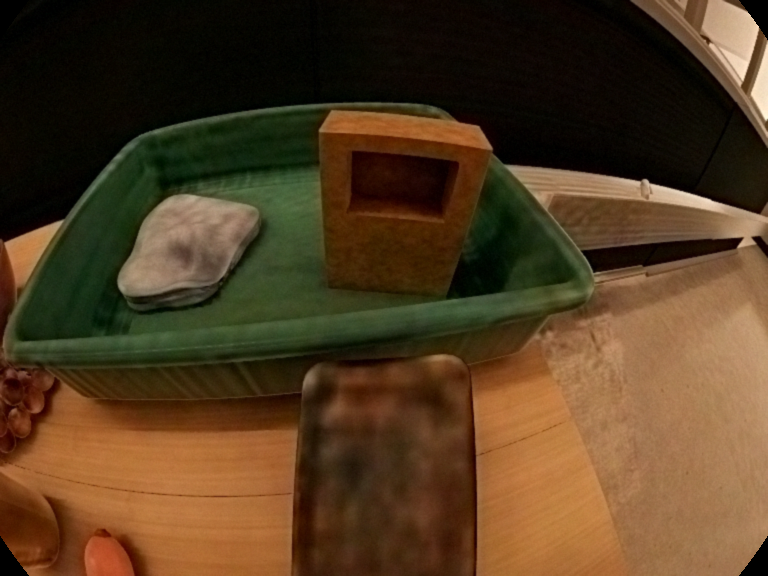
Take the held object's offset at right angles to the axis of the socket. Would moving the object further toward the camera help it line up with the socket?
Yes

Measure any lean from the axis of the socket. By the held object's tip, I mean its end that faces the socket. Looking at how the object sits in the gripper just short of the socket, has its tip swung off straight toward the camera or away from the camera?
Its tip has swung 7° toward the camera.

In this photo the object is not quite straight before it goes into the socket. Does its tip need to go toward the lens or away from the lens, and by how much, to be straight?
Away from the lens, 7°

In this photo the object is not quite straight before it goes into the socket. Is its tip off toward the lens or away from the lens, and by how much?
Toward the lens, 7°

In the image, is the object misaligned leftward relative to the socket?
Yes

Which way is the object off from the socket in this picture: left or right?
left

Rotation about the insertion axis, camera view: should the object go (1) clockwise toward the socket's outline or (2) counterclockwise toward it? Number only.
1
